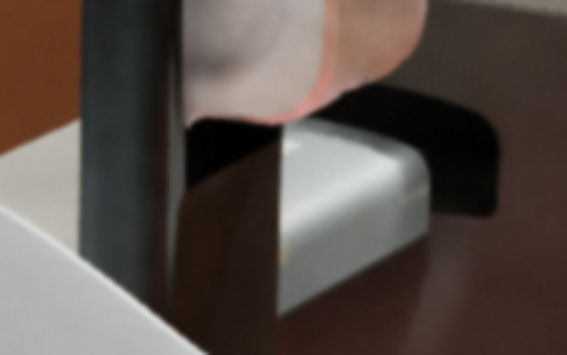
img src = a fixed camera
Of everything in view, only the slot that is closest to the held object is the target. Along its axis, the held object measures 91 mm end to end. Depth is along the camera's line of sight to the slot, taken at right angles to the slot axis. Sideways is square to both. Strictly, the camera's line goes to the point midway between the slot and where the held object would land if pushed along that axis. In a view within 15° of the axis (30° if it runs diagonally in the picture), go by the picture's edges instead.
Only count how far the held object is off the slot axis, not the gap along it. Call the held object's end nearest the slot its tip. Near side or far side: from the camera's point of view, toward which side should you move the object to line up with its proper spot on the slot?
Near side
